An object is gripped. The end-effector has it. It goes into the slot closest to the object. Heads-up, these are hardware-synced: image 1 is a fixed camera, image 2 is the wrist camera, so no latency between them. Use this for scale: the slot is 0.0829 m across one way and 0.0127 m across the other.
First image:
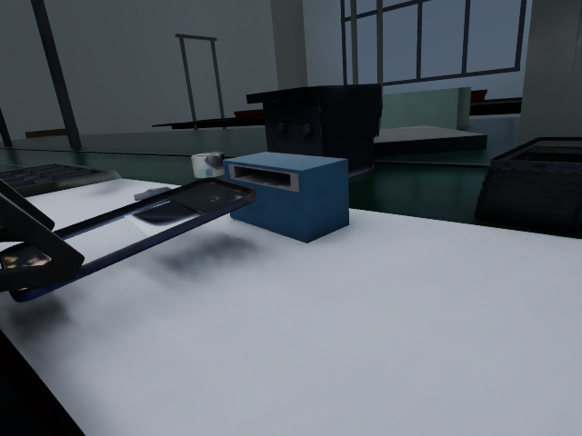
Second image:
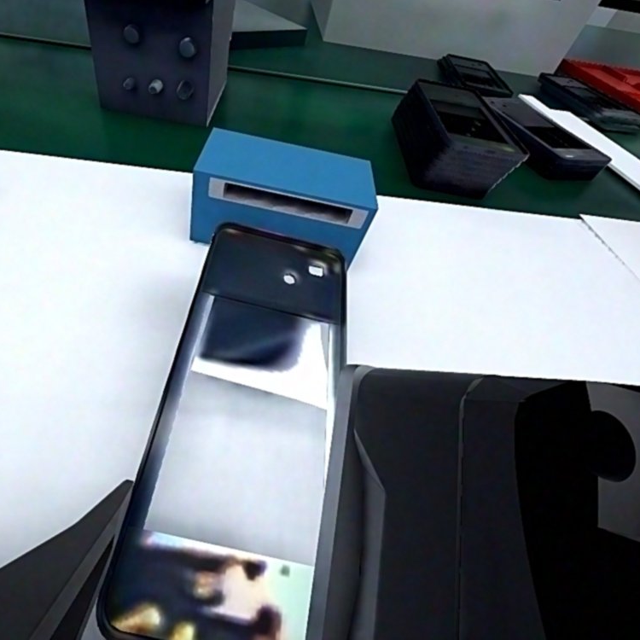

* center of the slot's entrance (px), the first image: (260, 176)
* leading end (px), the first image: (233, 186)
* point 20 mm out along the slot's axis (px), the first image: (242, 180)
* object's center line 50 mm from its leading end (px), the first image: (181, 206)
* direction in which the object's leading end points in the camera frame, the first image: [0.73, -0.37, 0.58]
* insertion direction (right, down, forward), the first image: [0.73, -0.27, 0.63]
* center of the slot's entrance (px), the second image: (286, 203)
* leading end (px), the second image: (281, 237)
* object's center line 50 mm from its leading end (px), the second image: (270, 313)
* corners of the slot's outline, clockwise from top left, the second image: (224, 182), (353, 209), (347, 224), (222, 197)
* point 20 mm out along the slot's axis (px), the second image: (284, 223)
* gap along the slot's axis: 29 mm
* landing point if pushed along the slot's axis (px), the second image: (285, 207)
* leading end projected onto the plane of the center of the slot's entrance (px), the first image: (260, 179)
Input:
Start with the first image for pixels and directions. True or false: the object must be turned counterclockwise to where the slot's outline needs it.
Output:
True
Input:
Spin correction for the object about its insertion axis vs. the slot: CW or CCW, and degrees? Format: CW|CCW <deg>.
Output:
CCW 3
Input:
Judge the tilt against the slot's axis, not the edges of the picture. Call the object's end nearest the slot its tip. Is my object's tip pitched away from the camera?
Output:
No.
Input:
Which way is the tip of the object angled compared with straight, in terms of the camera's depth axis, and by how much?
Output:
Toward the camera, 2°
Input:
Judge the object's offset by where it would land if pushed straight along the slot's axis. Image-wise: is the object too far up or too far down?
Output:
Too far down
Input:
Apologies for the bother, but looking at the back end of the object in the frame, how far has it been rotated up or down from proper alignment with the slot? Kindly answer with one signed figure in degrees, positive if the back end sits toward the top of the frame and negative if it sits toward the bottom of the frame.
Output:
-6°
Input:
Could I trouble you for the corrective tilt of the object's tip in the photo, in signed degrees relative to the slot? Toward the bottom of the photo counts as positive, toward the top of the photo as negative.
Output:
+6°
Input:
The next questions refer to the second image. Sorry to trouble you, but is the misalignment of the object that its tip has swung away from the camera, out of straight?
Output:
No
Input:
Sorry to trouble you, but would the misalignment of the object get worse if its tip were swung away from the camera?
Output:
No
